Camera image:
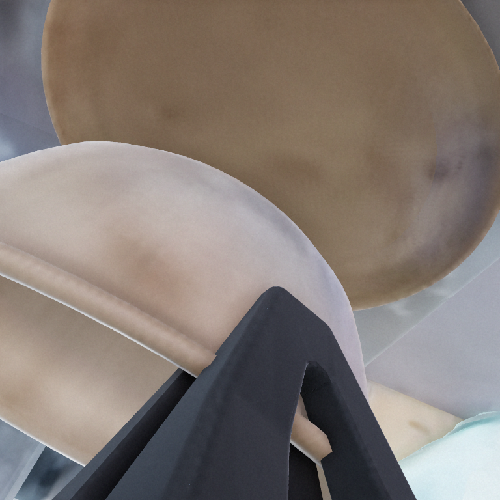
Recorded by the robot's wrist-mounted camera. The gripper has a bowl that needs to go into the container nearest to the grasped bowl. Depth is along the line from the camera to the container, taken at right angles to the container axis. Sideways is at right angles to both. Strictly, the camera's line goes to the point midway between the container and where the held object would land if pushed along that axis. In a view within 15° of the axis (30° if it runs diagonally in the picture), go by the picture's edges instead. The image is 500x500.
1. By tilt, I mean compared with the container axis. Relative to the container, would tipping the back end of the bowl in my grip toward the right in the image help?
Yes

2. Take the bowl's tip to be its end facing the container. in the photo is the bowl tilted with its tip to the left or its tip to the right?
right

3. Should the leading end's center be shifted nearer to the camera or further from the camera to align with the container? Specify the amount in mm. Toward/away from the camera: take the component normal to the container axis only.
34.5 mm nearer
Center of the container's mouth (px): (251, 174)
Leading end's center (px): (192, 272)
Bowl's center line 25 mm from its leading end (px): (155, 333)
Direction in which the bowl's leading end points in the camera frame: [0.37, -0.71, 0.61]
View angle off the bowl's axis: 59°
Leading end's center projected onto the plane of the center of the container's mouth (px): (213, 233)
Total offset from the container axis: 34.6 mm
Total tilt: 3°
